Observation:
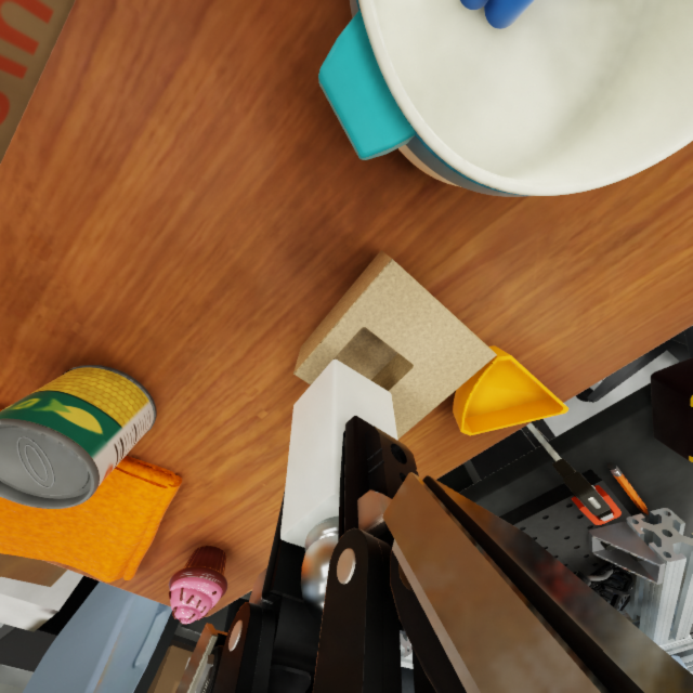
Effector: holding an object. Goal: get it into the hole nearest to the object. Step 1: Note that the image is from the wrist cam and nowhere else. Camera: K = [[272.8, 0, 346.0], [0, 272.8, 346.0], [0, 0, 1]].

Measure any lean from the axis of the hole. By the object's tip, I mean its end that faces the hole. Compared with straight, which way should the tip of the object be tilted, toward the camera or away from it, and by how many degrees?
Away from the camera, 4°
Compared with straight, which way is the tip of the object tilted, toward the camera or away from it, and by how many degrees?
Toward the camera, 4°
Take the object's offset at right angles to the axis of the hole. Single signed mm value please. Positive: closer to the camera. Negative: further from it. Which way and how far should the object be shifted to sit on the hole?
4
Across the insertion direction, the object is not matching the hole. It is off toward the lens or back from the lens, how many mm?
Back from the lens, 4 mm.
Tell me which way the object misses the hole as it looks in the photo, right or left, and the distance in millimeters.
Left, 14 millimeters
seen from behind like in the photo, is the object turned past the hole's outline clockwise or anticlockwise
anticlockwise
